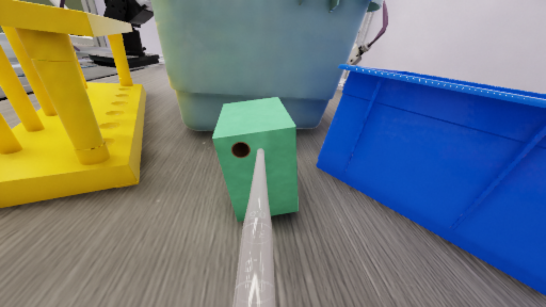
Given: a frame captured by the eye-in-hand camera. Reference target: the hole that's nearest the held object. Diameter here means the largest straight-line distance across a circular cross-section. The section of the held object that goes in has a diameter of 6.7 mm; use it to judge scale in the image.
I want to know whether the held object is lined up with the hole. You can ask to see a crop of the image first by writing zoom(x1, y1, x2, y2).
zoom(210, 140, 320, 250)
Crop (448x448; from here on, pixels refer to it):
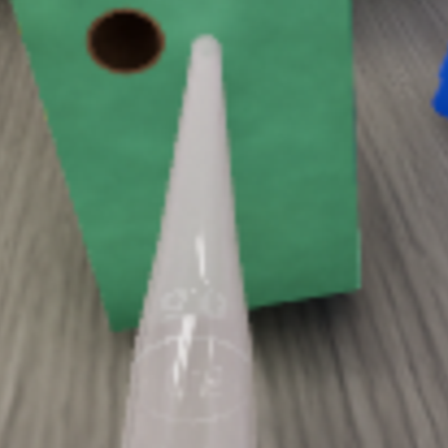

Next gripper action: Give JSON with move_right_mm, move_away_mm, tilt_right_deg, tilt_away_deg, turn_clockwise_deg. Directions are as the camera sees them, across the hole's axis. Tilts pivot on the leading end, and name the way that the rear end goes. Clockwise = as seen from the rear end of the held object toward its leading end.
{"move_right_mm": -8.8, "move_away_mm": -0.8, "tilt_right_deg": 5, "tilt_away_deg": 4, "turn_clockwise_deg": 0}
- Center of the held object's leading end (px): (206, 48)
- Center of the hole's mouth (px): (125, 42)
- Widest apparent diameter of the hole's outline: 69 px
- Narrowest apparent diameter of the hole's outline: 58 px
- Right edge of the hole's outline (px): (160, 40)
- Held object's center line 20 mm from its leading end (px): (201, 150)
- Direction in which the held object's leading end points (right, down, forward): [-0.04, -0.46, 0.89]
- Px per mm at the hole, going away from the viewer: 7.8

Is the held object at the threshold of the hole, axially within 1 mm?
Yes
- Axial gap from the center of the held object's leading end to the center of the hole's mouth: 0.9 mm
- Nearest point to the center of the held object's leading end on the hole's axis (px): (125, 46)
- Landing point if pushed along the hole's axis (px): (205, 44)
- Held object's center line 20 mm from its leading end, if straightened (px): (223, 160)
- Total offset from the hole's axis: 8.8 mm
